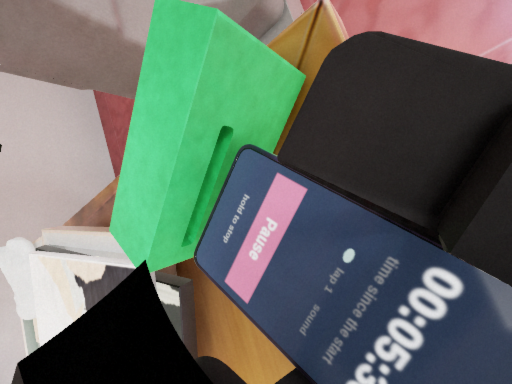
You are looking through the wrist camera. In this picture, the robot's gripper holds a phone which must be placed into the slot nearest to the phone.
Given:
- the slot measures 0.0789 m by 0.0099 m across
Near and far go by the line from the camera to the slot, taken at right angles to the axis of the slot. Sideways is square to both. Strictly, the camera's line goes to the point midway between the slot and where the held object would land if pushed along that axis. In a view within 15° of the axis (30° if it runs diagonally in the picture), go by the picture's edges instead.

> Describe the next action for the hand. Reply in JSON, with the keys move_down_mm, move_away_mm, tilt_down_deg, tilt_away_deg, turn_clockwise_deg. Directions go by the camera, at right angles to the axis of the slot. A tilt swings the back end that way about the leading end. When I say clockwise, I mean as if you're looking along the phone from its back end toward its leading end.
{"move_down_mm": -0.2, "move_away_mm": -5.4, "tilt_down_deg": 2, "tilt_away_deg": 1, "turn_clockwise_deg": -8}
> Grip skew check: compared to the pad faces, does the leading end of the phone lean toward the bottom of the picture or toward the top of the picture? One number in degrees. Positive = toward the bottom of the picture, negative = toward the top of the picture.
0
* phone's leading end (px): (218, 203)
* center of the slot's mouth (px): (205, 192)
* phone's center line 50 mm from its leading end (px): (287, 254)
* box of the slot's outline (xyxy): [181, 125, 233, 246]
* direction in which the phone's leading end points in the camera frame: [-0.73, -0.47, 0.50]
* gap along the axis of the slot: 8.0 mm
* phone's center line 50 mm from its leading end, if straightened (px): (285, 258)
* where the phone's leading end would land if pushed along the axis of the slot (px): (210, 195)
